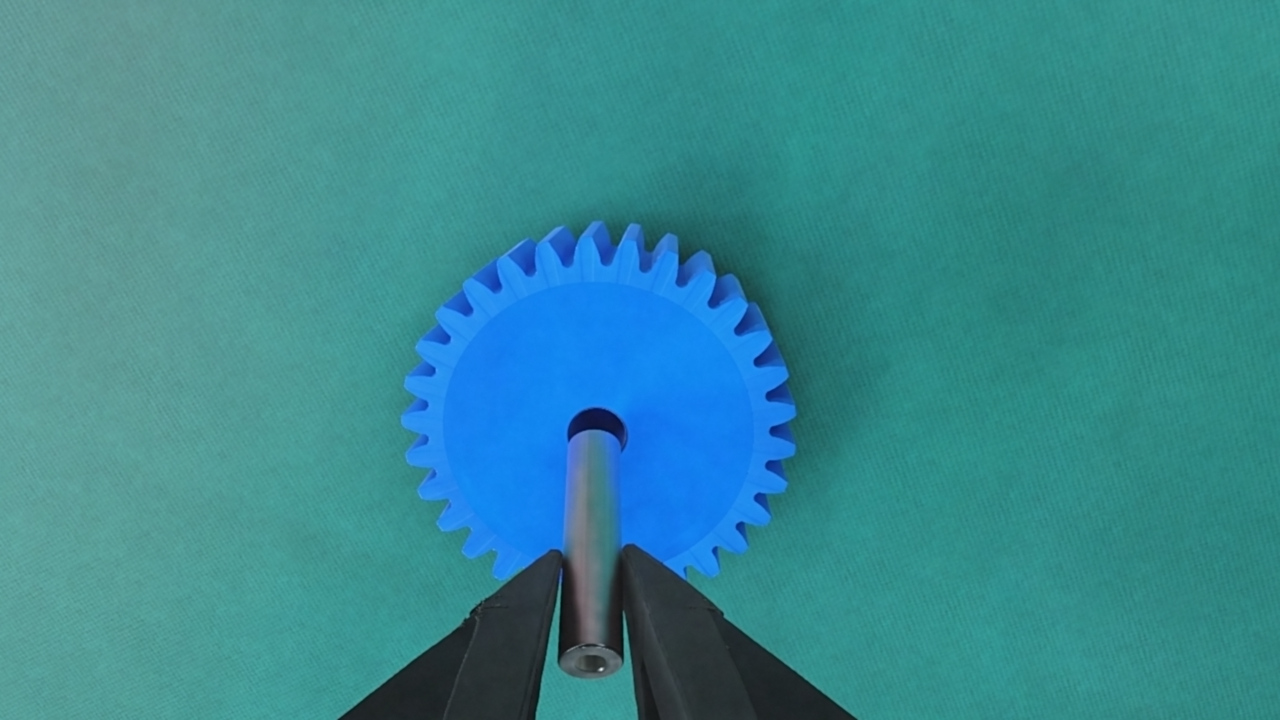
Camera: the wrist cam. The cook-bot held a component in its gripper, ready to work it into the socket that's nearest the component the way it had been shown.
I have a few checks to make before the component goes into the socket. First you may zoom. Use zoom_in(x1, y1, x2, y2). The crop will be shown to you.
zoom_in(450, 300, 750, 600)
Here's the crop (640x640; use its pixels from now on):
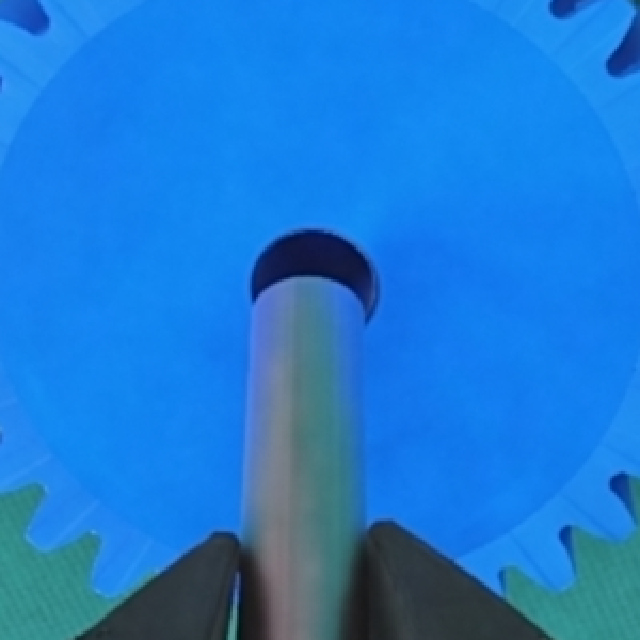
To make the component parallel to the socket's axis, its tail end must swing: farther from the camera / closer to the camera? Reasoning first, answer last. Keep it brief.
Leading end at (307, 313)
30 mm back along its center line: (304, 545)
If it were straight, that would be at (277, 438)
The difference has a component of 112.3 px farther from the camera
At about 9.67 px/mm, that's 112.3 / 9.67 = 11.6 mm
Its tail end leans asin(11.6 / 30) = 23° that way, so its leading end points closer to the camera
=> Closer
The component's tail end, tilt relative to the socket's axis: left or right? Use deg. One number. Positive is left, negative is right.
-9
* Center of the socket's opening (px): (314, 289)
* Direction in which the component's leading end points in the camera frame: [-0.03, -0.65, 0.76]
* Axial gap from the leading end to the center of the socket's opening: 12.9 mm
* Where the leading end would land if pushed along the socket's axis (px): (318, 270)
